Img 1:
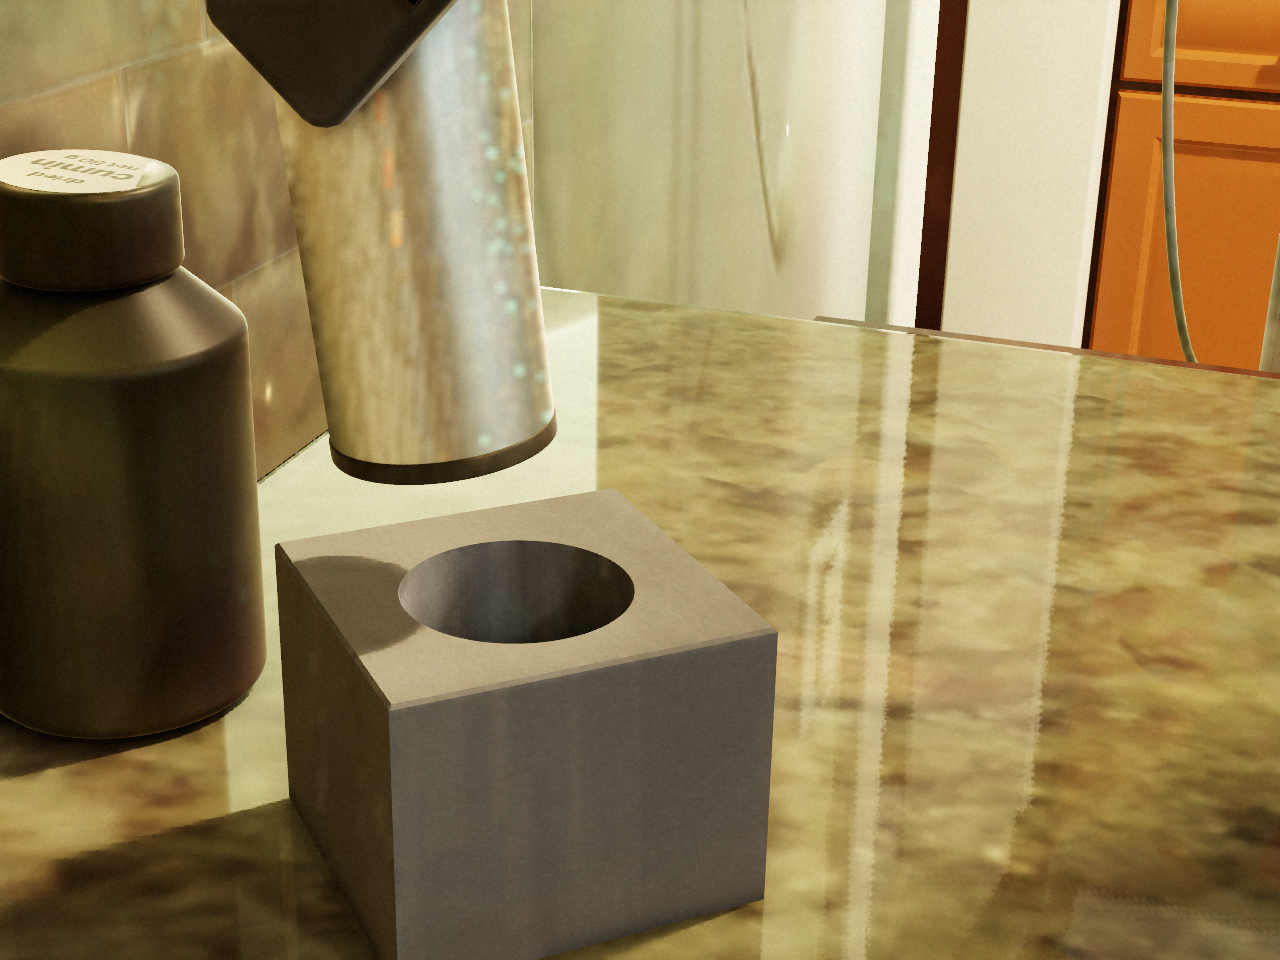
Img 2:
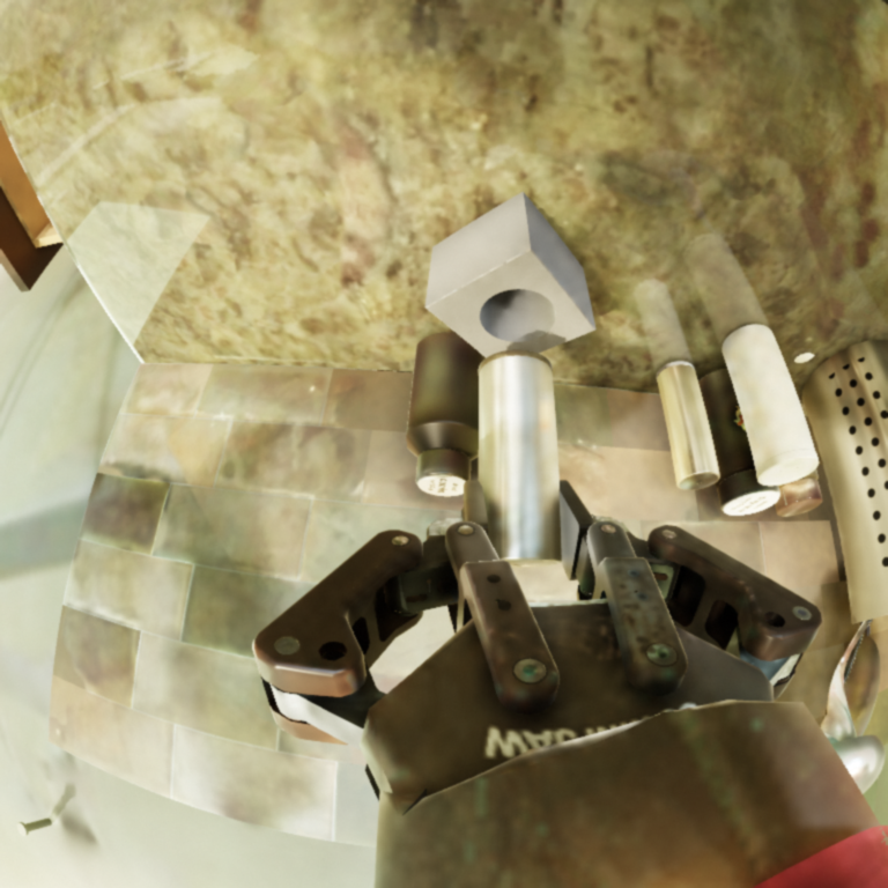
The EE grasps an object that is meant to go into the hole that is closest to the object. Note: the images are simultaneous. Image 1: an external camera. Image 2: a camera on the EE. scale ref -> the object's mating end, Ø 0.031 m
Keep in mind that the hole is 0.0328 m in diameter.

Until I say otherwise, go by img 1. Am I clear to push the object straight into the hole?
Not yet. Swing the object's back end 7° right, pivoting on its leading end. Shift the object 9.6 mm right and 4.1 mm towards the camera. Then guide it straight in.

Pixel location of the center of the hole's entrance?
(516, 589)

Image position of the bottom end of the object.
(445, 441)

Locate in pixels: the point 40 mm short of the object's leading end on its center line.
(403, 153)

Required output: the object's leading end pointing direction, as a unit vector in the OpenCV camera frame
[0.10, 0.92, 0.38]

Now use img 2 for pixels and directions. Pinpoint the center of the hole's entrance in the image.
(517, 317)

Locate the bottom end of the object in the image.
(515, 369)

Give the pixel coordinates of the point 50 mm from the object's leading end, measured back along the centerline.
(519, 485)

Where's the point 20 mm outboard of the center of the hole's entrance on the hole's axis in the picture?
(519, 352)

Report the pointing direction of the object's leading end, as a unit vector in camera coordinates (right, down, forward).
[0.03, -0.93, 0.36]

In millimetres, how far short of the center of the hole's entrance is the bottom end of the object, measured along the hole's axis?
20.5 mm

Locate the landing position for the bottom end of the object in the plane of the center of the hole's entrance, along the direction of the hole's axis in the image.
(513, 333)

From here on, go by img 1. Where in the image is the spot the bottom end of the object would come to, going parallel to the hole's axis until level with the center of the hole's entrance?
(448, 577)

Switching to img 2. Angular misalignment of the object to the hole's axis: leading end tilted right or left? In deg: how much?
Left, 1°
